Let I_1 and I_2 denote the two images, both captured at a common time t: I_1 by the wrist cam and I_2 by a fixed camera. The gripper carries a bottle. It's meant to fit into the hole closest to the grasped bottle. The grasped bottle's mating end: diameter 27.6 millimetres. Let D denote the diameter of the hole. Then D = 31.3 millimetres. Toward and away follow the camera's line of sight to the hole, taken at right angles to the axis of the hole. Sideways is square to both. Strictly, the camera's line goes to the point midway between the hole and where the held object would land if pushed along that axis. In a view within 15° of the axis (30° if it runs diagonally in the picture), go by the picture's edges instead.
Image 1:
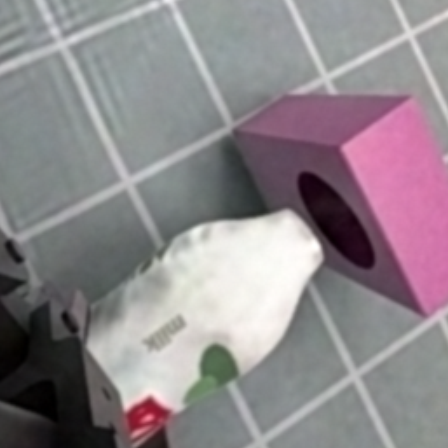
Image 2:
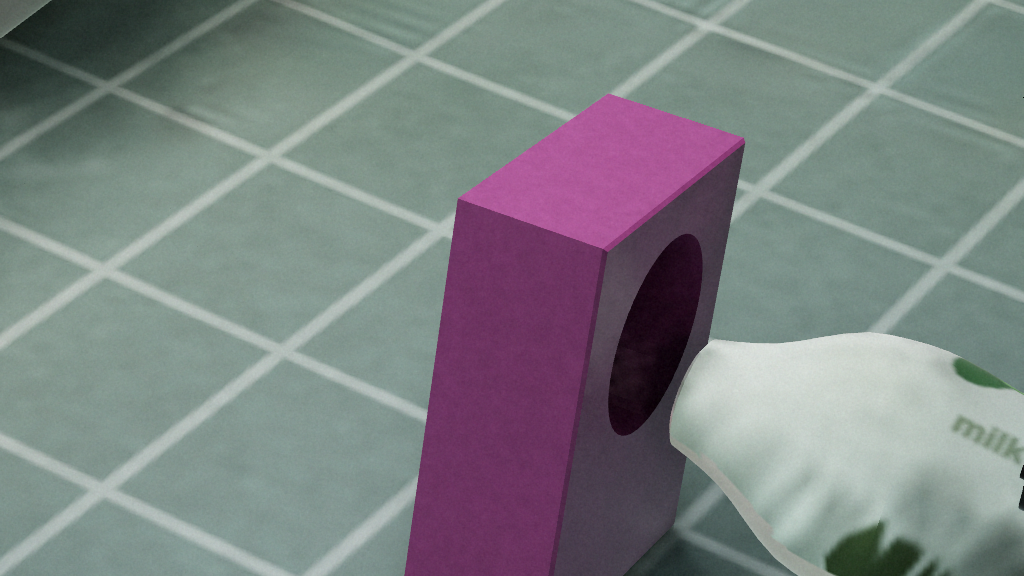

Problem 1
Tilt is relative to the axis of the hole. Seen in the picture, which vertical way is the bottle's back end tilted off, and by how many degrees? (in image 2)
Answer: Down, 3°

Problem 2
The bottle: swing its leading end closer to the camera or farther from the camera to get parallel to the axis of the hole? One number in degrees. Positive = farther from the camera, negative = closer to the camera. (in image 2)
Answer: 3

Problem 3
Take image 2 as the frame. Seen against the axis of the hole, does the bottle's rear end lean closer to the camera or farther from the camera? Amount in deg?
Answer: farther, 3°

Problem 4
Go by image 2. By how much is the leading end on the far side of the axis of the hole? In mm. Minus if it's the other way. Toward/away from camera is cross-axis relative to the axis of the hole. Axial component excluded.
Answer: 5.6

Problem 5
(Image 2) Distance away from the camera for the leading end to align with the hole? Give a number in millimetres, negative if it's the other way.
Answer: -5.6

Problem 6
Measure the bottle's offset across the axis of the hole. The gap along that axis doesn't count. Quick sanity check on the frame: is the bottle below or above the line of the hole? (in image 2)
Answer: Below

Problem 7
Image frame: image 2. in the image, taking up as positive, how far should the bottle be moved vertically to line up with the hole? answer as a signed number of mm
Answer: +6.0 mm
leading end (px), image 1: (305, 233)
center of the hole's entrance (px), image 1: (334, 220)
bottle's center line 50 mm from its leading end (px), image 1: (154, 343)
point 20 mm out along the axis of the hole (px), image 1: (275, 264)
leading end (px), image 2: (690, 390)
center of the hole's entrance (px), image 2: (656, 335)
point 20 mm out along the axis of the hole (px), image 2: (780, 379)
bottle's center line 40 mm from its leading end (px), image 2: (940, 494)
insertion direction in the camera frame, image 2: [-0.88, -0.31, 0.35]
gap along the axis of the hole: 6.1 mm
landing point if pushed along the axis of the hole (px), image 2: (653, 377)
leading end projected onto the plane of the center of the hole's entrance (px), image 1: (322, 220)
